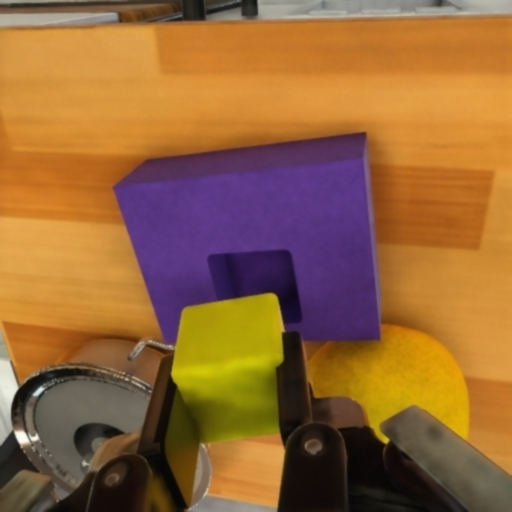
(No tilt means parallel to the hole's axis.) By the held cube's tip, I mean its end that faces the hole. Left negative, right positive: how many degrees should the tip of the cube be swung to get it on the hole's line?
13.3°
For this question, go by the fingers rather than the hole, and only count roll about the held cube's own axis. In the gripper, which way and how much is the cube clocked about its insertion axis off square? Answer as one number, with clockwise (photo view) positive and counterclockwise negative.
2.2°
